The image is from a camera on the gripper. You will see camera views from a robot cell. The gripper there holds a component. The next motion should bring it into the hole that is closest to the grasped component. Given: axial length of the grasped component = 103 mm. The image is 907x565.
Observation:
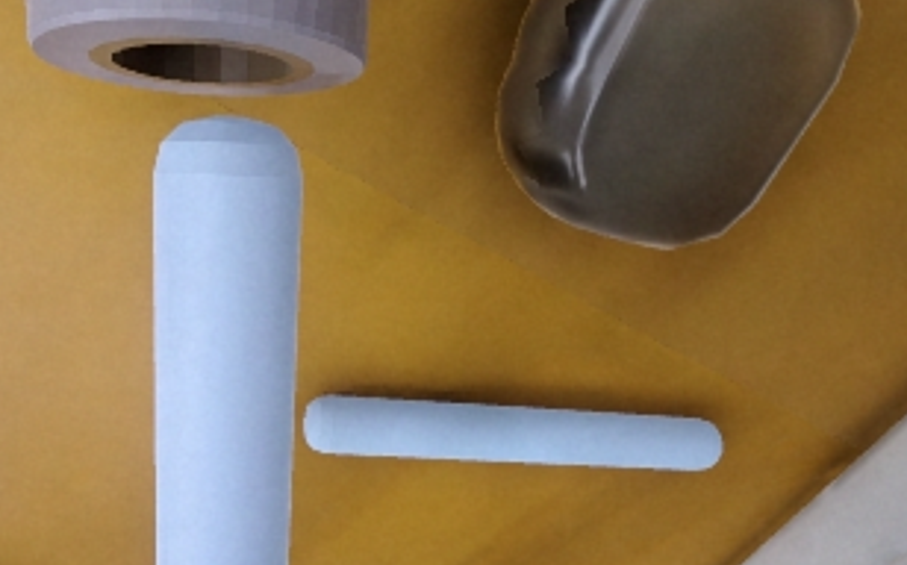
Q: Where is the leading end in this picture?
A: (230, 117)

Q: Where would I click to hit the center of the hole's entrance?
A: (204, 66)

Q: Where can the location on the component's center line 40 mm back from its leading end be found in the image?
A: (224, 524)

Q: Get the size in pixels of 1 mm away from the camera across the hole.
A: 2.5

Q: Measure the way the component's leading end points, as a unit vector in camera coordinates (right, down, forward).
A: [0.04, -0.98, -0.20]

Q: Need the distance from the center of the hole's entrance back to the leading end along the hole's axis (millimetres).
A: 4.4 mm

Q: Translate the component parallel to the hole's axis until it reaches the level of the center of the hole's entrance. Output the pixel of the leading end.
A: (231, 66)

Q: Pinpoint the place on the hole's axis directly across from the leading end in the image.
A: (204, 117)

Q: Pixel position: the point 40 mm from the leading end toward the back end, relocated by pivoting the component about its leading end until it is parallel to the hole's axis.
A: (227, 532)

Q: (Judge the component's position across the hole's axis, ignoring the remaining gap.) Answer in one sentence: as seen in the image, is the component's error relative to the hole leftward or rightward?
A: Its error is rightward.

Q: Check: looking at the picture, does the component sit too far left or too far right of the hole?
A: Too far right
